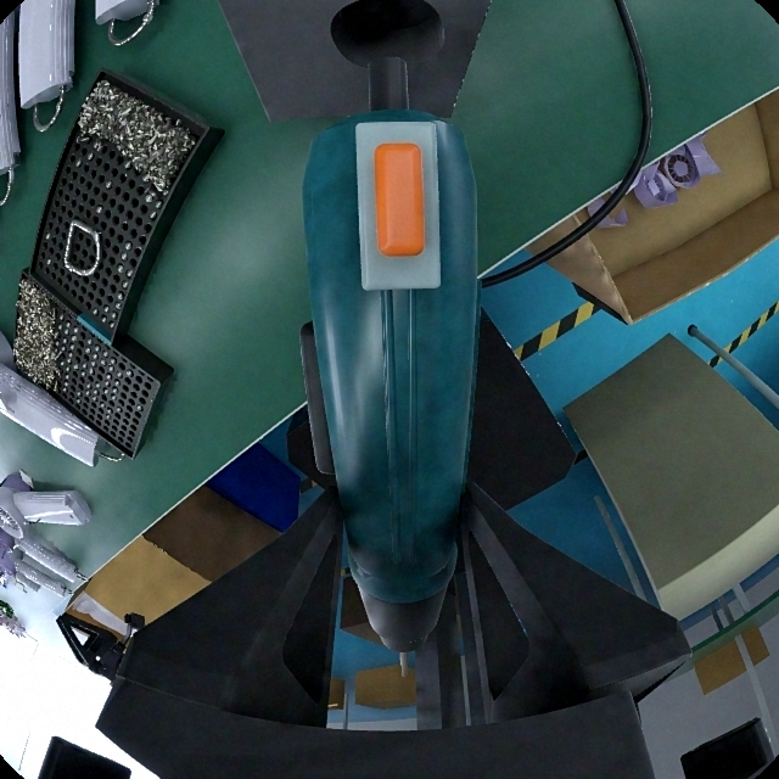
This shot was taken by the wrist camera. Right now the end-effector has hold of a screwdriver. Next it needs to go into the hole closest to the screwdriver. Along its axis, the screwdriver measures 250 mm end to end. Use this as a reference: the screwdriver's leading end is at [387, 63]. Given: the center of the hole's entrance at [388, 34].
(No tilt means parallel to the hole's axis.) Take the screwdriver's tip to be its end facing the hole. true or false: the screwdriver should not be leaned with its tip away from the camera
false
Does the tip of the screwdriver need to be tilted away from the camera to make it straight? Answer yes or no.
yes
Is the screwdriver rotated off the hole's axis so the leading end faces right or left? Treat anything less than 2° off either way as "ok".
ok
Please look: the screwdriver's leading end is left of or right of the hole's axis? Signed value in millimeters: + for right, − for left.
0
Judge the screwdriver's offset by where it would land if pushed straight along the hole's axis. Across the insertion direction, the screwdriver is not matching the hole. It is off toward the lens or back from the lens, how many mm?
Back from the lens, 2 mm.
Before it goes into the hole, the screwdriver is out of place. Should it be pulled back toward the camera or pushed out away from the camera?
Pulled back
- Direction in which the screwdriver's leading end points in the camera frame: [-0.03, -0.93, -0.38]
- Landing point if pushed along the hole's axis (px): [386, 39]
